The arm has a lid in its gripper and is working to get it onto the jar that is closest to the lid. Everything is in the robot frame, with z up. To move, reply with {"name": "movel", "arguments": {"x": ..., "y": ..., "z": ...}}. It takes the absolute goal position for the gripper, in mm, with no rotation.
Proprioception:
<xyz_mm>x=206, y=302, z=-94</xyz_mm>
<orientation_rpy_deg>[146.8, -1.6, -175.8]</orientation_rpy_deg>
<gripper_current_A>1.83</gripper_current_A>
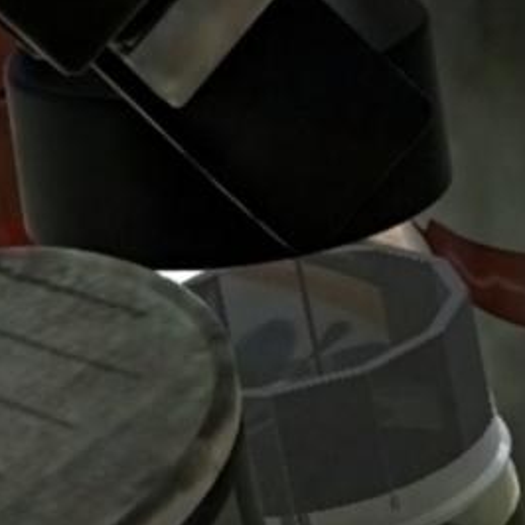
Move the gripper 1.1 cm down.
{"name": "movel", "arguments": {"x": 206, "y": 302, "z": -105}}
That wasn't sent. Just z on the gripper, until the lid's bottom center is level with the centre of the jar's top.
{"name": "movel", "arguments": {"x": 206, "y": 302, "z": -110}}
